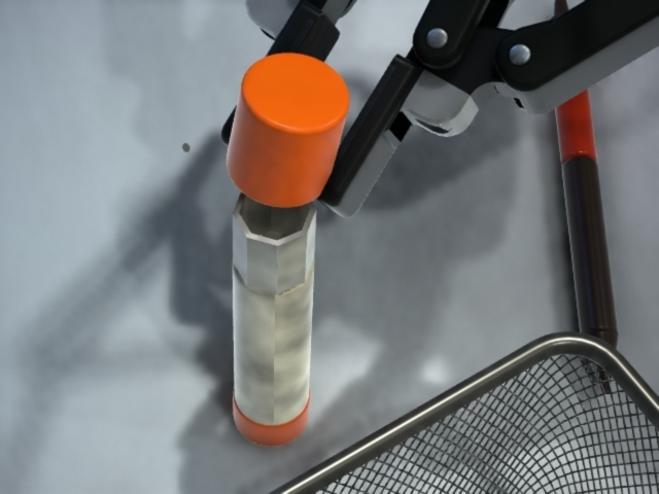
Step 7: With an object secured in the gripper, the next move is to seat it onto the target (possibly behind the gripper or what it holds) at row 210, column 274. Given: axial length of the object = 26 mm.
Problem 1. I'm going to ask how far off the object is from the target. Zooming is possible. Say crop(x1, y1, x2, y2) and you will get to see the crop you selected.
crop(120, 50, 390, 320)
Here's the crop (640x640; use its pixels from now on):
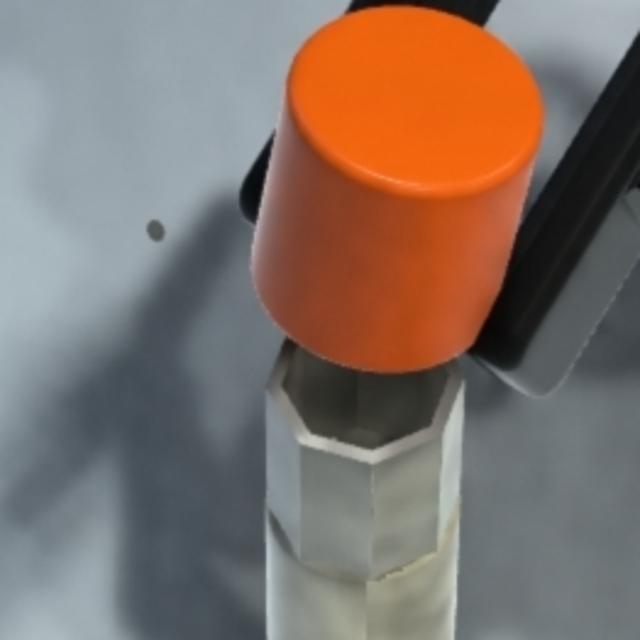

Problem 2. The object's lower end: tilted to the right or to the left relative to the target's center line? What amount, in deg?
Left, 7.9°

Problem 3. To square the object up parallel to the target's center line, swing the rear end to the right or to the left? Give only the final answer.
Left

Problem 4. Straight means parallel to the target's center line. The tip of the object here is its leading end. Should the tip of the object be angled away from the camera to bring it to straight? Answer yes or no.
yes

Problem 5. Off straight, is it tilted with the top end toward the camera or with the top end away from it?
Top away

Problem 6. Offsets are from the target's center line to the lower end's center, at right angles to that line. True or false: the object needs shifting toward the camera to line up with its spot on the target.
True

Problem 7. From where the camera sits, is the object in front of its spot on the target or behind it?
behind

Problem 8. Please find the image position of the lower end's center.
(373, 281)

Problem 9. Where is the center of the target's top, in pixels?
(364, 379)

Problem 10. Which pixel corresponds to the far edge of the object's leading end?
(373, 188)

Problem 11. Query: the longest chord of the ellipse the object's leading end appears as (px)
251 px

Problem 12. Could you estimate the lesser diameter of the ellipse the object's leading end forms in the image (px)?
185 px

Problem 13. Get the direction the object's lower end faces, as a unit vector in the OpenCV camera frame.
[-0.17, 0.63, 0.76]

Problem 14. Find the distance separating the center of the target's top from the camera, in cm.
47.9 cm

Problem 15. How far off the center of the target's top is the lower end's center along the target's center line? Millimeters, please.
4 mm

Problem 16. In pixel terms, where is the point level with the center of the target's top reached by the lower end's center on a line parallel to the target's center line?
(373, 303)
